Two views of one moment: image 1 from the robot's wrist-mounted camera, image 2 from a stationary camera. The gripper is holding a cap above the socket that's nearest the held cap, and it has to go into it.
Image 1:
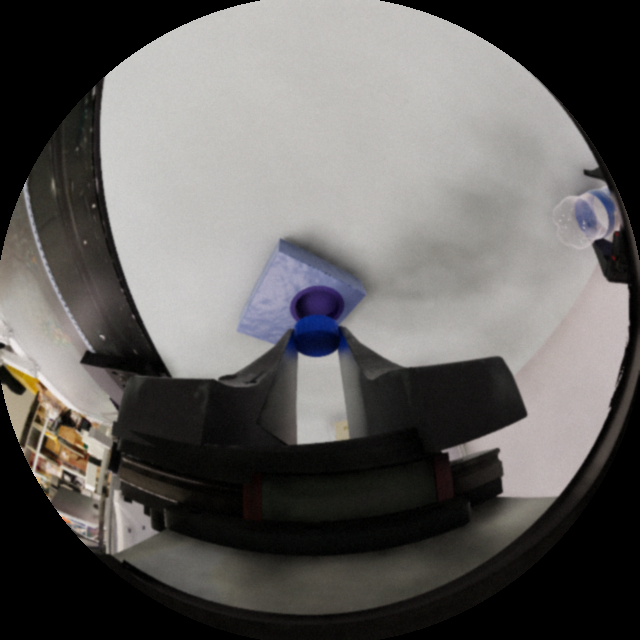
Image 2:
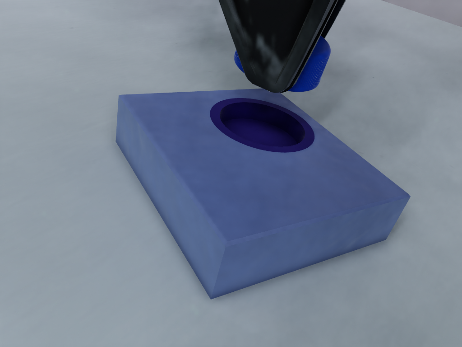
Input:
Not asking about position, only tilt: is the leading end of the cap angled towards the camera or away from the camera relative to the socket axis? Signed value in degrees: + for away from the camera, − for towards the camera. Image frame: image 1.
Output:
-4

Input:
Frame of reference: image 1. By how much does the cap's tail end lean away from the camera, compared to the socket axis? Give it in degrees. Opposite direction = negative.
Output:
4

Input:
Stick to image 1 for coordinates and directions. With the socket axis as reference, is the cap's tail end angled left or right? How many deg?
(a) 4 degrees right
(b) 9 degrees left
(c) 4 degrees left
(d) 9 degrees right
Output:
c

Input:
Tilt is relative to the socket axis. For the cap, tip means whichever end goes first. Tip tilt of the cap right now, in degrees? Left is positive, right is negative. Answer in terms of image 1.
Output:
-4°
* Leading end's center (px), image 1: [316, 330]
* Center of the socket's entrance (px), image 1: [317, 308]
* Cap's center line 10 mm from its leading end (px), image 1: [316, 342]
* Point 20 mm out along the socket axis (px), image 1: [320, 327]
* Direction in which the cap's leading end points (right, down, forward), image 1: [-0.04, -0.73, 0.68]
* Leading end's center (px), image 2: [276, 68]
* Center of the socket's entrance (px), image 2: [262, 122]
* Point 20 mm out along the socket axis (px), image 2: [276, 73]
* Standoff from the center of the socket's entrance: 22.6 mm
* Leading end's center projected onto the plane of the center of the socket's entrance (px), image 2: [260, 125]
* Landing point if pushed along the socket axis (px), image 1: [313, 308]

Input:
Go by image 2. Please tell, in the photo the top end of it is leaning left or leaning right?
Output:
right

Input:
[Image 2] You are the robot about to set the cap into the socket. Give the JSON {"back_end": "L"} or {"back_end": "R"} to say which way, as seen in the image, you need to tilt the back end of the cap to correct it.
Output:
{"back_end": "L"}
